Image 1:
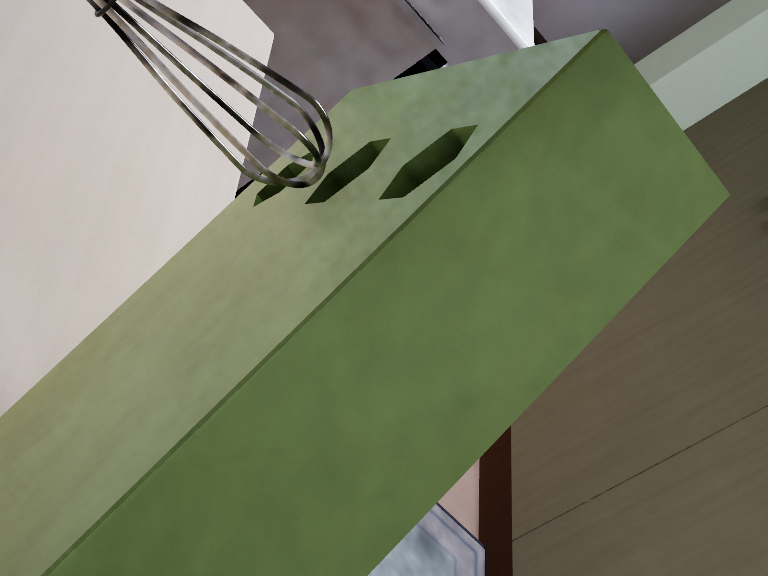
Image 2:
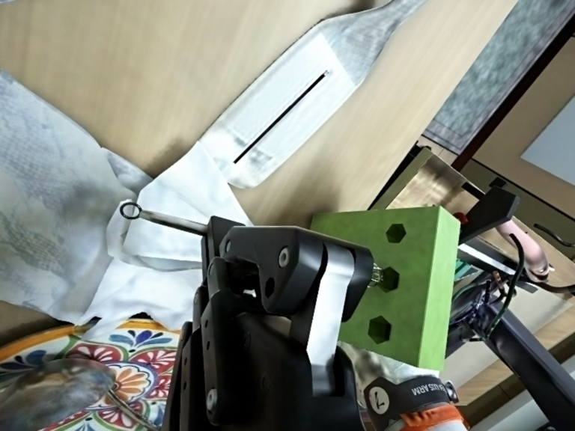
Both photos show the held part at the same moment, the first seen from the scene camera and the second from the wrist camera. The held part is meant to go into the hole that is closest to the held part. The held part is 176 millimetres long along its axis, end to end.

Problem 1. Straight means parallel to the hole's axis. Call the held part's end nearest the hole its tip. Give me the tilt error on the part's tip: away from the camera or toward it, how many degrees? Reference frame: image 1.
Away from the camera, 7°
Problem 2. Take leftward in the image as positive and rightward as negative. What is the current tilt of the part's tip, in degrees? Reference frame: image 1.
-10°
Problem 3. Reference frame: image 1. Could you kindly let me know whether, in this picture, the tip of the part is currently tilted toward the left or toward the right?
The tip is tilted toward the right.
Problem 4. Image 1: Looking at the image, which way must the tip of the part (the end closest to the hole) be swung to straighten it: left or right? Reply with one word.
left
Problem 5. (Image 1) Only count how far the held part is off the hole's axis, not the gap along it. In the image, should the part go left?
No
